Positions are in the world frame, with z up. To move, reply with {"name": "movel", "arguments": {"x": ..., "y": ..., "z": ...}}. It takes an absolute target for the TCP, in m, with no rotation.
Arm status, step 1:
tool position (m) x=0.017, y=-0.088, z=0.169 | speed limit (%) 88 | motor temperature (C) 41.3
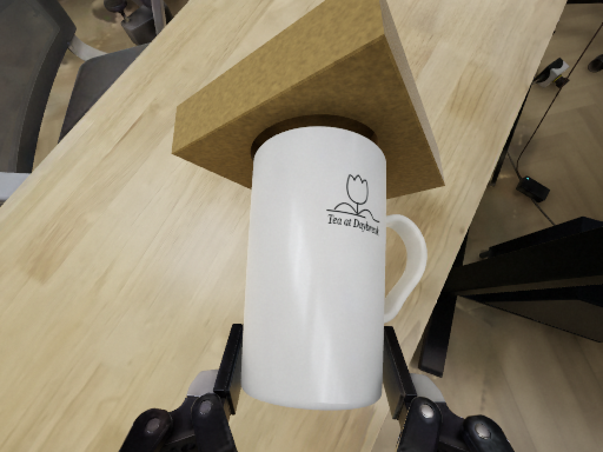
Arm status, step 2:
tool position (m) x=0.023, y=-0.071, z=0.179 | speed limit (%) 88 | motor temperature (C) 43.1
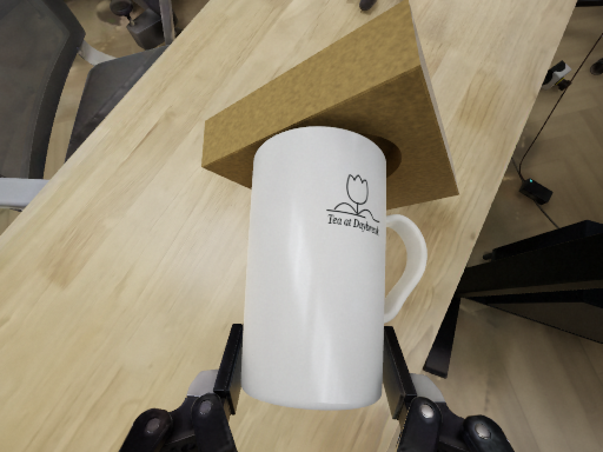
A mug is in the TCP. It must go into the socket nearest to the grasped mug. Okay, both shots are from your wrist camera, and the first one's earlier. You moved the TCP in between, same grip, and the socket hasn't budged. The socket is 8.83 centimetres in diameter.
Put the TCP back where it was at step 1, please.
{"name": "movel", "arguments": {"x": 0.017, "y": -0.088, "z": 0.169}}
